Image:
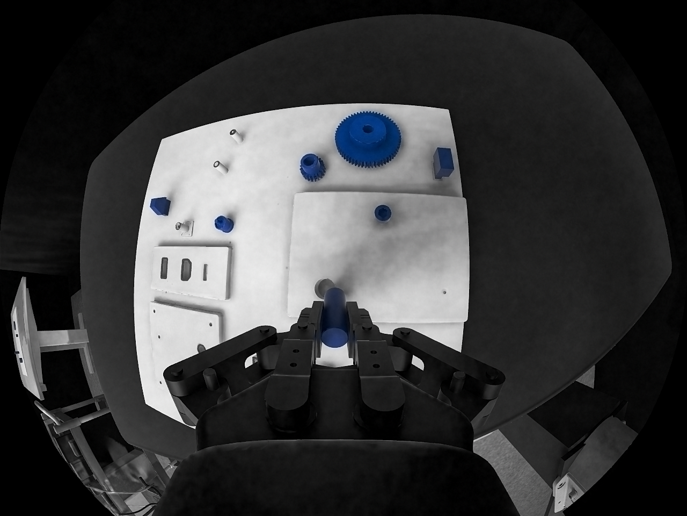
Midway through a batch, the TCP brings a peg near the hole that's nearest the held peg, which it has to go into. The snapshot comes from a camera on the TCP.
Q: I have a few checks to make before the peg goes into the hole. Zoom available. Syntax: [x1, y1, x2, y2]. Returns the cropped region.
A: [290, 240, 400, 350]
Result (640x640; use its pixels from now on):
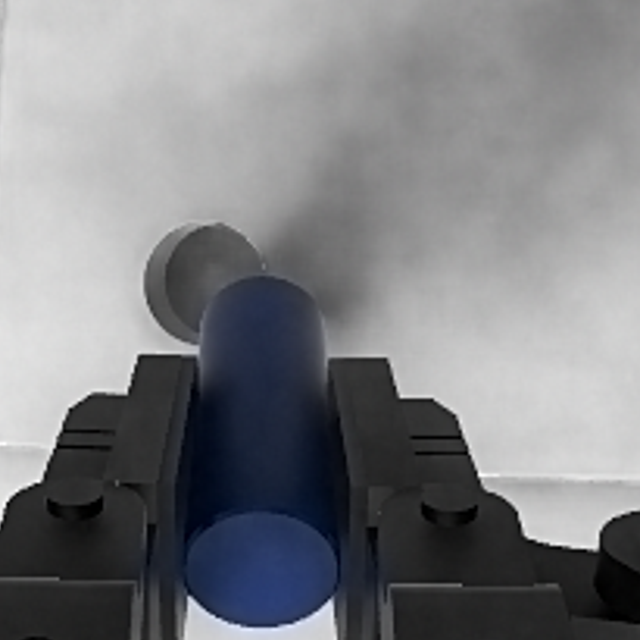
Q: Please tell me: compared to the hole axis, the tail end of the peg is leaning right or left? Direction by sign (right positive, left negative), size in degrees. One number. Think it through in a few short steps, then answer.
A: Leading end at (262,329)
30 mm back along its center line: (261,463)
If it were straight, that would be at (225,346)
The difference has a component of 31.3 px right
At about 9.01 px/mm, that's 31.3 / 9.01 = 3.5 mm
Its tail end leans asin(3.5 / 30) = 7° that way, so its leading end points left
So: 7
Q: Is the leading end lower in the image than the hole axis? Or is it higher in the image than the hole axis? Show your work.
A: Leading end at (262,329), hole at (204,283)
Gap along the axis ≈ 7.6 mm
Pushed straight in, it lands at (270,326)
Its miss has a component of 42.3 px down in the image
Scale that way ≈ 7.36 px/mm
Offset = 42.3 / 7.36 = 5.7 mm
So: Lower
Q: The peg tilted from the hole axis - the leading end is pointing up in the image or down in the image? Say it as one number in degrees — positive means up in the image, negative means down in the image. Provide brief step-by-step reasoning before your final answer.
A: Leading end at (262,329)
30 mm back along its center line: (261,463)
If it were straight, that would be at (225,346)
The difference has a component of 120.2 px down in the image
At about 9.02 px/mm, that's 120.2 / 9.02 = 13.3 mm
Its tail end leans asin(13.3 / 30) = 26° that way, so its leading end points up in the image
So: 26
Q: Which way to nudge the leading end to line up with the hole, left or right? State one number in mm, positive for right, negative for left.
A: -9.0
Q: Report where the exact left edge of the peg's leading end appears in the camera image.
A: (200,332)
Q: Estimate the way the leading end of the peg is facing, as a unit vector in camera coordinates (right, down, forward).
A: [-0.03, -0.35, 0.94]
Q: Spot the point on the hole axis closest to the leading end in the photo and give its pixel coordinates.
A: (194,285)
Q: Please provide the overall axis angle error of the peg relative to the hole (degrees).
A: 27
